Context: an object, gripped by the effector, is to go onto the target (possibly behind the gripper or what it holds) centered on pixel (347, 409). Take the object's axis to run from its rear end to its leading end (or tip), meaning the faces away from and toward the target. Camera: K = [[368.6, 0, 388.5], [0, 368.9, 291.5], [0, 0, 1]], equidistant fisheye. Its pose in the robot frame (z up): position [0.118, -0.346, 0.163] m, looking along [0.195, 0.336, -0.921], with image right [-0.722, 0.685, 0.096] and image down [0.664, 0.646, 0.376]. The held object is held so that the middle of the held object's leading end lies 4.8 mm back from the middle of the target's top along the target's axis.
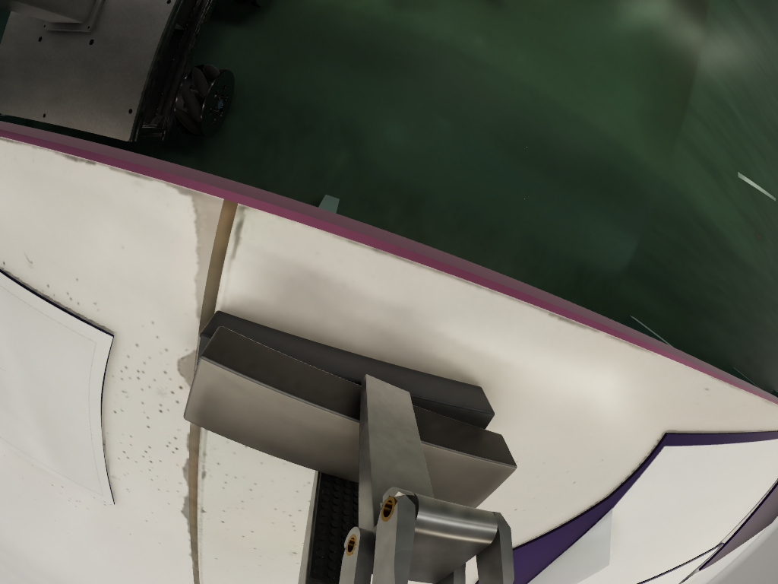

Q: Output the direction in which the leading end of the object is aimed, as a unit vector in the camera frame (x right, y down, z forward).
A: [-0.10, -0.38, 0.92]
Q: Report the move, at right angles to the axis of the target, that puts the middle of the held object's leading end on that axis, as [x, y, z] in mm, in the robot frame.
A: [3.3, -5.5, 0.0]
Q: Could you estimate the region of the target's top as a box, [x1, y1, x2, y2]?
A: [191, 331, 497, 458]
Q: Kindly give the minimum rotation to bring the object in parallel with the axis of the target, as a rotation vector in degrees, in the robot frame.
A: [0, 0, 0]
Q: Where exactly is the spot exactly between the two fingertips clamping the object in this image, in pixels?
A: (361, 424)
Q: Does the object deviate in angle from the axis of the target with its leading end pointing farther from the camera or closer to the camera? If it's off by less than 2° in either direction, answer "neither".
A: neither
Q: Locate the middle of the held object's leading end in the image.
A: (360, 418)
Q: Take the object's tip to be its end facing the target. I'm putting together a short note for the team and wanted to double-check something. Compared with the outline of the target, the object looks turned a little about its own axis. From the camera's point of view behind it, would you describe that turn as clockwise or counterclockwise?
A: Clockwise
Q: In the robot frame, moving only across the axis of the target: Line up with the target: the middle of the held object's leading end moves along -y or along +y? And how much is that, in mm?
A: -y, 5.5 mm
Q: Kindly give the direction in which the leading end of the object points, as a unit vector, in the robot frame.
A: [0.00, 0.00, -1.00]
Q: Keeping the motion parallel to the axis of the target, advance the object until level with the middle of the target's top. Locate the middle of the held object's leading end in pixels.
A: (360, 411)
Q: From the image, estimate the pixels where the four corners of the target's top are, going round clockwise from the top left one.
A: (198, 331), (497, 413), (466, 458), (191, 391)
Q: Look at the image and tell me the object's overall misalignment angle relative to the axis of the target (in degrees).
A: 0°
